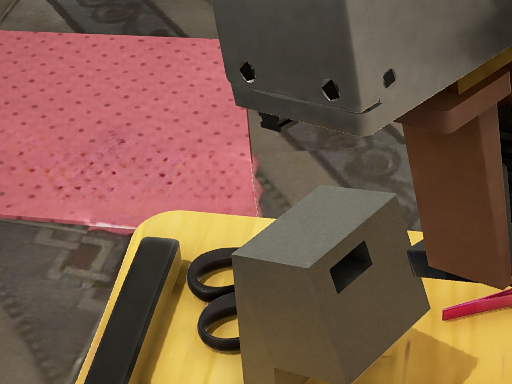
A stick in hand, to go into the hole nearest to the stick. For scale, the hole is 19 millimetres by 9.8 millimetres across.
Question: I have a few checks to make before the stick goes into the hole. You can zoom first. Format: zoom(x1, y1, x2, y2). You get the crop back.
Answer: zoom(280, 150, 470, 340)
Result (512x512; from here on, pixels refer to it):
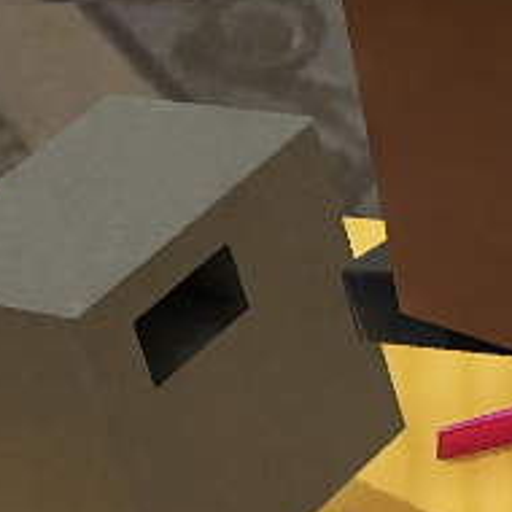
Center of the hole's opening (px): (192, 315)
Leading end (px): (395, 272)
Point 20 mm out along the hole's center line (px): (317, 337)
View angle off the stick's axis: 48°
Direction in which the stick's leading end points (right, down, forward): [-0.64, -0.03, 0.76]
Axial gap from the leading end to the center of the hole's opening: 30.1 mm
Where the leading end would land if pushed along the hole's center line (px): (203, 242)
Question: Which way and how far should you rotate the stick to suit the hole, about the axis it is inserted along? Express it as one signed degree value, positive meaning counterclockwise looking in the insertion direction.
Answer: +7°
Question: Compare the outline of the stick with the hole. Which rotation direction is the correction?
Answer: Counterclockwise
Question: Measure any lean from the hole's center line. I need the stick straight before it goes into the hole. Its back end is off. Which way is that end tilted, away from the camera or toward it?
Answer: Toward the camera.
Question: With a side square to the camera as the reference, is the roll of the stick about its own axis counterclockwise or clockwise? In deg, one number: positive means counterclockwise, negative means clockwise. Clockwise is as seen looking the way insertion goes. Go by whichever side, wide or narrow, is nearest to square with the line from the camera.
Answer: 28
